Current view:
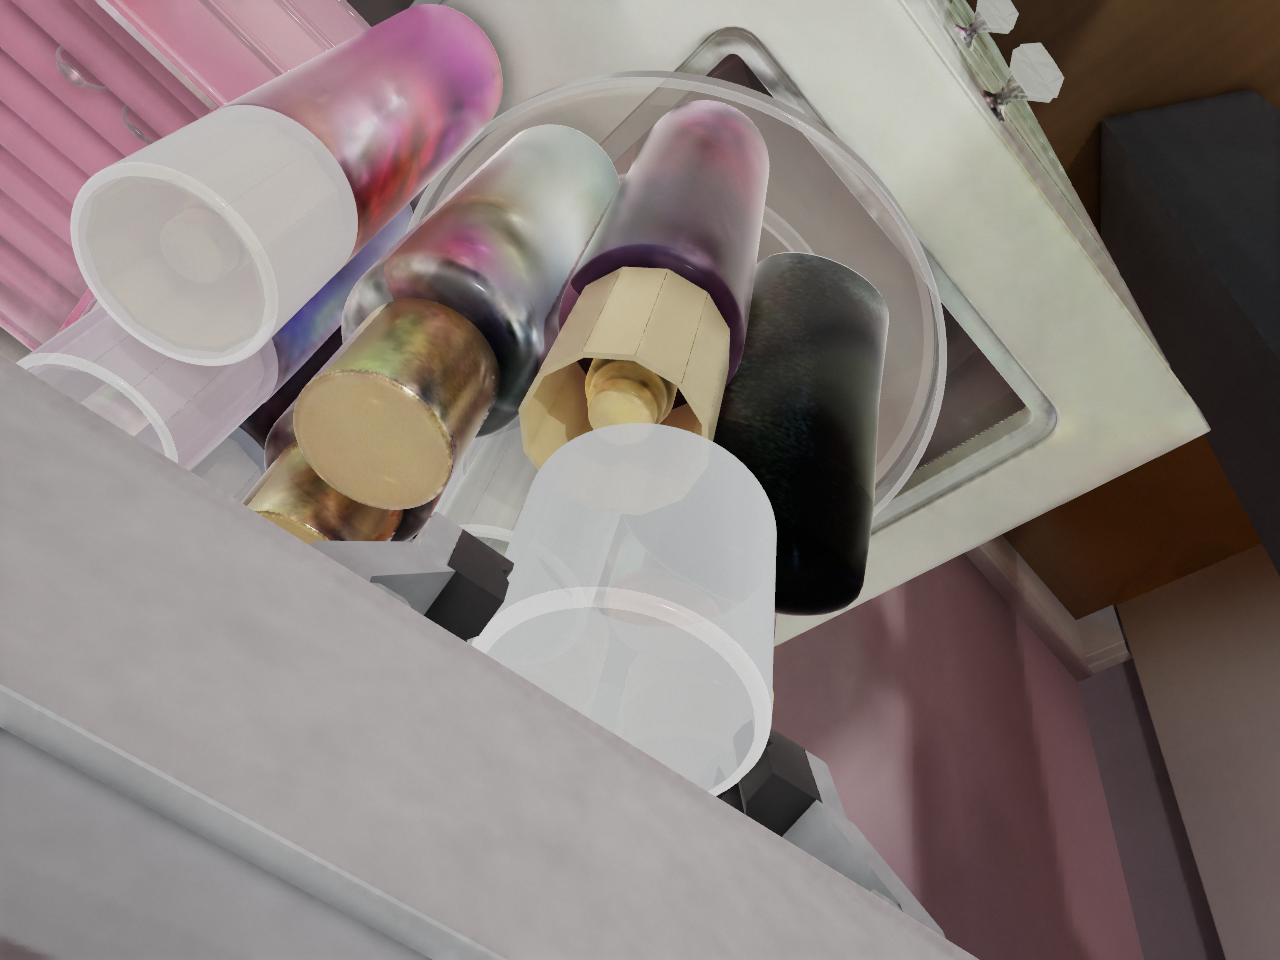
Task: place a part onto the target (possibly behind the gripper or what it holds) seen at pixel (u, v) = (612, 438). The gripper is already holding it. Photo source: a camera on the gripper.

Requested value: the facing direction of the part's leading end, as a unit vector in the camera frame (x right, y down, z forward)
[0.14, -0.56, 0.82]
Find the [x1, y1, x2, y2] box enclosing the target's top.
[520, 352, 708, 514]
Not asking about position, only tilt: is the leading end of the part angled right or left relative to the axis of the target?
left
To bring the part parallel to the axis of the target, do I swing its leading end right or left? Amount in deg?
right, 2 degrees
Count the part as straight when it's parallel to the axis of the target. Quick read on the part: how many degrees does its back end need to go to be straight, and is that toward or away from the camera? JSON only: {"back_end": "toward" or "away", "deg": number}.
{"back_end": "away", "deg": 3}
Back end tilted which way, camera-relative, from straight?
Toward the camera.
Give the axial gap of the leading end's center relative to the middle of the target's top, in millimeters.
29 mm
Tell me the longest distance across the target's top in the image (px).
193 px
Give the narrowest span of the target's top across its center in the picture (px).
156 px
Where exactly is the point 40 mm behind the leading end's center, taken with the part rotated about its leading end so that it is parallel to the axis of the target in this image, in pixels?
(605, 689)
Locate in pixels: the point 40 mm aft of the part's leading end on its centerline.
(616, 683)
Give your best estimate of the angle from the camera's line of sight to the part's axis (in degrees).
38 degrees
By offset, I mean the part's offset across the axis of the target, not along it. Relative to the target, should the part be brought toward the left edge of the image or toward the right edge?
It should be brought toward the left edge.
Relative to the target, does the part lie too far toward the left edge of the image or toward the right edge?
It lies too far toward the right edge.
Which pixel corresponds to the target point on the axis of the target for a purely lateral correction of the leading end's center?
(582, 520)
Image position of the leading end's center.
(649, 531)
